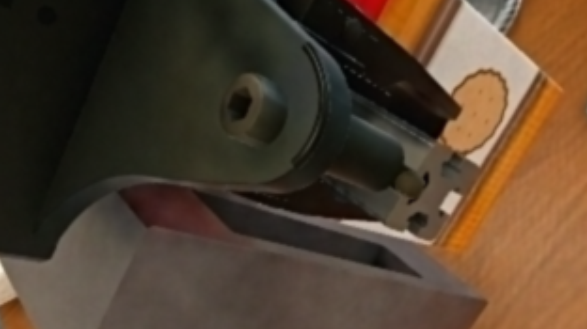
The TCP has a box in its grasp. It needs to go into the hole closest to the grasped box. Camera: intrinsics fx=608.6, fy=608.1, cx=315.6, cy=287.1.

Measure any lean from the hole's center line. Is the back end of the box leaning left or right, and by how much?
Left, 2°
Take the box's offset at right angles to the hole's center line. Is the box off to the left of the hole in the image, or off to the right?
It's off to the right.
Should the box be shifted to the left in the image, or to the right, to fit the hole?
It should be shifted to the left.
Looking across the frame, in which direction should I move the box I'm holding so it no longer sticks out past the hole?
To the left.
